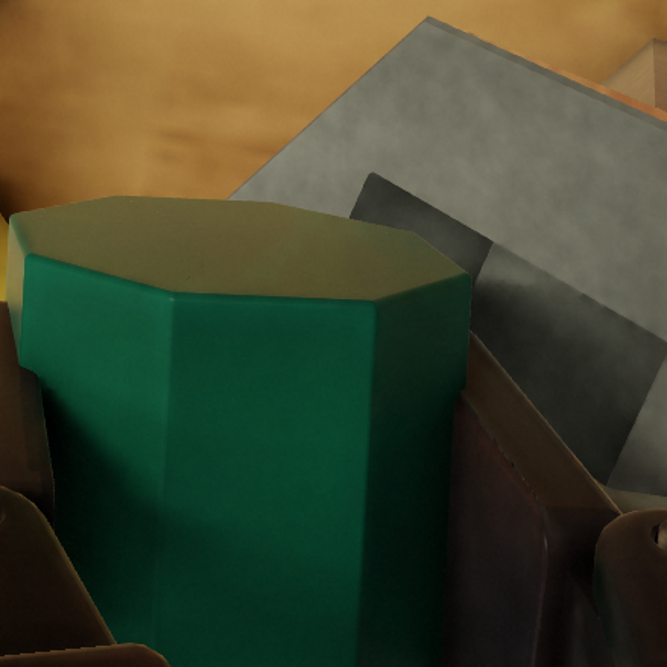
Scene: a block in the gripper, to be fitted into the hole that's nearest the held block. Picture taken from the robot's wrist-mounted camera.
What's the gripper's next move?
Swing the block's back end 18° up in the image and 12° away from the camera, pivoting on its leading end. Twist it 14° clockwise, as seen from its back end. Then slide it straight in.

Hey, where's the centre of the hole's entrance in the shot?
[421, 433]

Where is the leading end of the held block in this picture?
[331, 415]

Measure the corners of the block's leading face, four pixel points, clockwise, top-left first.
[259, 197], [433, 234], [409, 648], [238, 581]

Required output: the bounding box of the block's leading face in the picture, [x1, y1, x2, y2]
[238, 197, 433, 648]

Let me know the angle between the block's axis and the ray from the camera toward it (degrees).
35

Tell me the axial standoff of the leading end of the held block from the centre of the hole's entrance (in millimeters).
12.7

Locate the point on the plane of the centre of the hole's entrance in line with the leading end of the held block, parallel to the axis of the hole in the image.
[421, 435]

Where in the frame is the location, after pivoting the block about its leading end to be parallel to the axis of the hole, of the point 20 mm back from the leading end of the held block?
[176, 380]
